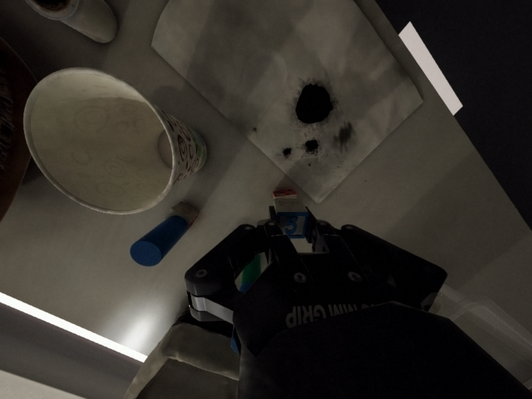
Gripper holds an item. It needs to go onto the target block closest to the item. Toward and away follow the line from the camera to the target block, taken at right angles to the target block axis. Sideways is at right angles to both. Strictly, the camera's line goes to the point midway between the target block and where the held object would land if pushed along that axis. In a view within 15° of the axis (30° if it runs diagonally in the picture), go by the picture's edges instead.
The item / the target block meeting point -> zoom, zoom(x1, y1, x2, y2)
zoom(230, 150, 330, 250)
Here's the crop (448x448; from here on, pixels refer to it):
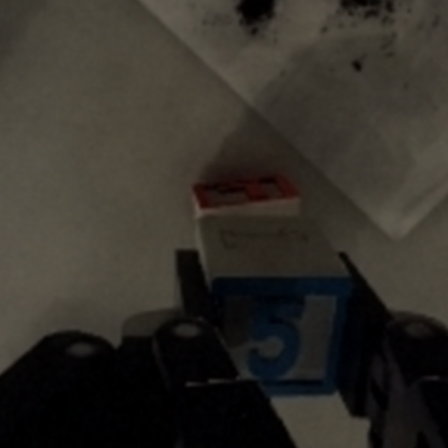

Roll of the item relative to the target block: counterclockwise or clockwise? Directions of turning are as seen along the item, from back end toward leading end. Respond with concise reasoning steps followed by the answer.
Across its leading end, its midline runs from [193, 271] to [311, 270]
Matched to the target block, that would run from [193, 278] to [311, 263]
So it's rolled about 8° clockwise
=> Clockwise

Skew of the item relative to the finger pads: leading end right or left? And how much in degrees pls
0°

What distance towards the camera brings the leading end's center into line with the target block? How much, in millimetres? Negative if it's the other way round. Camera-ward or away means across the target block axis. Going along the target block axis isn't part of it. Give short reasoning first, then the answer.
Leading end at [252, 270], target block at [255, 252]
Gap along the axis ≈ 29.8 mm
Pushed straight on, it lands at [236, 233]
Its miss has a component of 25.6 px towards the camera
Scale that way ≈ 3.27 px/mm
Offset = 25.6 / 3.27 = 7.8 mm
=> -7.8

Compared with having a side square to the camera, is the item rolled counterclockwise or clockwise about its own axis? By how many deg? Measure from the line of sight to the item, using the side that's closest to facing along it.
Clockwise, 21°

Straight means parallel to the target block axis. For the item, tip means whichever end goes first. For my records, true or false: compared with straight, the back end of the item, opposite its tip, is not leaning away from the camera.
False

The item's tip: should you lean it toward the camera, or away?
away
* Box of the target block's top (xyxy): [199, 195, 308, 306]
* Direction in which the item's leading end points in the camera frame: [-0.05, -0.41, 0.91]
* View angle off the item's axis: 30°
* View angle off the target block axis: 22°
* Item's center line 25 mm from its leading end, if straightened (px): [271, 313]
